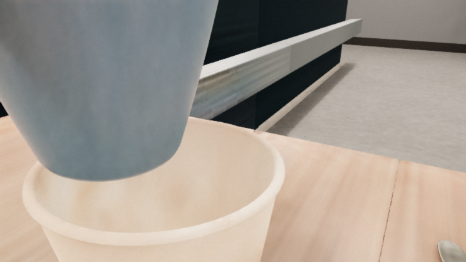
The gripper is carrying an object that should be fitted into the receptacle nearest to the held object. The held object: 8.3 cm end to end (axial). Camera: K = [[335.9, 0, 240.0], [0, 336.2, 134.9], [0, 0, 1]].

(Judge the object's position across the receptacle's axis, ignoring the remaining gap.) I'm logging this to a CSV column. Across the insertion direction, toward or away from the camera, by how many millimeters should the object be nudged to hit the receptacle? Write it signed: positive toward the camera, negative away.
7.1

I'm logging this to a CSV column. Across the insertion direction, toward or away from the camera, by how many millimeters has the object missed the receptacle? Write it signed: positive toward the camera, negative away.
-7.1

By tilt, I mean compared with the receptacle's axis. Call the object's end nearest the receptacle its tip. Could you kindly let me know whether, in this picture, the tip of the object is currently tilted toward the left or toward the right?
The tip is tilted toward the left.

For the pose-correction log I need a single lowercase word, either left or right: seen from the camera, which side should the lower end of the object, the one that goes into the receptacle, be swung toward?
right

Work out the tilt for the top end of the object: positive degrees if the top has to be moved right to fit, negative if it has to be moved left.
-2°

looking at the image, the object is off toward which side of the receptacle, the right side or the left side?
the left side

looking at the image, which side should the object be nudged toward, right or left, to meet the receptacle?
right

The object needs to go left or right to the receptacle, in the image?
Right

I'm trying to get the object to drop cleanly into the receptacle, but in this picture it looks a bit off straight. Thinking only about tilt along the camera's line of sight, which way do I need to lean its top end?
Away from the camera
